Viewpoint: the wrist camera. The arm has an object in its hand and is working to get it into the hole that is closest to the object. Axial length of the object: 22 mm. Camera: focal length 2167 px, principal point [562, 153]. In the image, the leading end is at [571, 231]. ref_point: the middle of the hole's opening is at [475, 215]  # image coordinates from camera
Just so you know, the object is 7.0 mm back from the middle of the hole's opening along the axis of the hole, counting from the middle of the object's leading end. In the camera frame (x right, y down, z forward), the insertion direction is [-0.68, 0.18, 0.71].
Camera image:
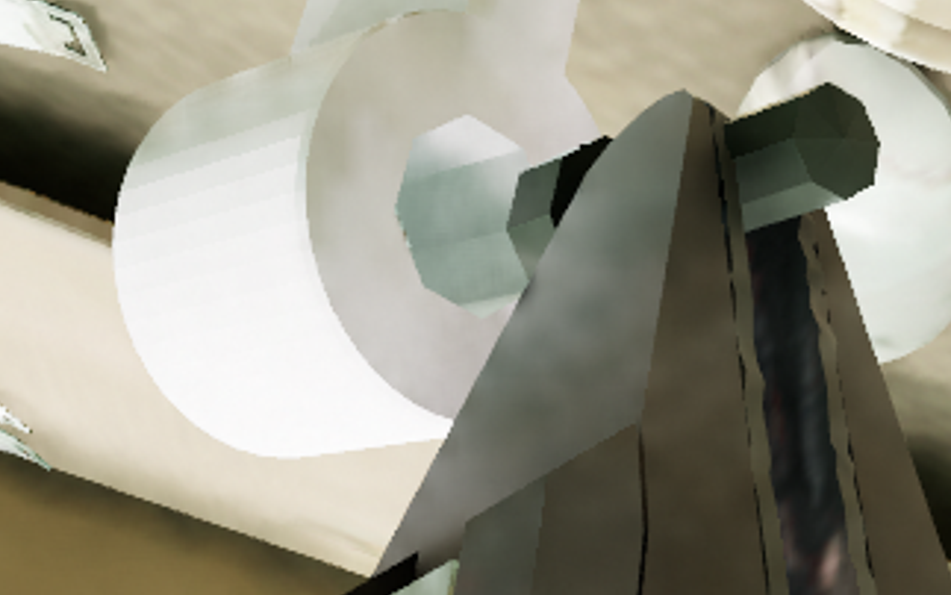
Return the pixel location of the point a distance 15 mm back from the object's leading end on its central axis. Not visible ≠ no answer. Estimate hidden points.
[748, 170]
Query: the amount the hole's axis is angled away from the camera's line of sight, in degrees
42.1
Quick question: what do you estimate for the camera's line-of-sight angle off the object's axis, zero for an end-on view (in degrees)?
39.6
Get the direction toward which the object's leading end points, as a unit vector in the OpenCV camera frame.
[-0.60, 0.23, 0.77]
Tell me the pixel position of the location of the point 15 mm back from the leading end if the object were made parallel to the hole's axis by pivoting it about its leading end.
[771, 185]
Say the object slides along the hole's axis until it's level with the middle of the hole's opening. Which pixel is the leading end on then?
[489, 249]
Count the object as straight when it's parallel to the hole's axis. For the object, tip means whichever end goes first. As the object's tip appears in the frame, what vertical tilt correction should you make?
Tip tilted up
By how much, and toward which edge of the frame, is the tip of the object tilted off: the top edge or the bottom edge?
3.9° toward the bottom edge
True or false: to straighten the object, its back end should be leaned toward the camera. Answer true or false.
false
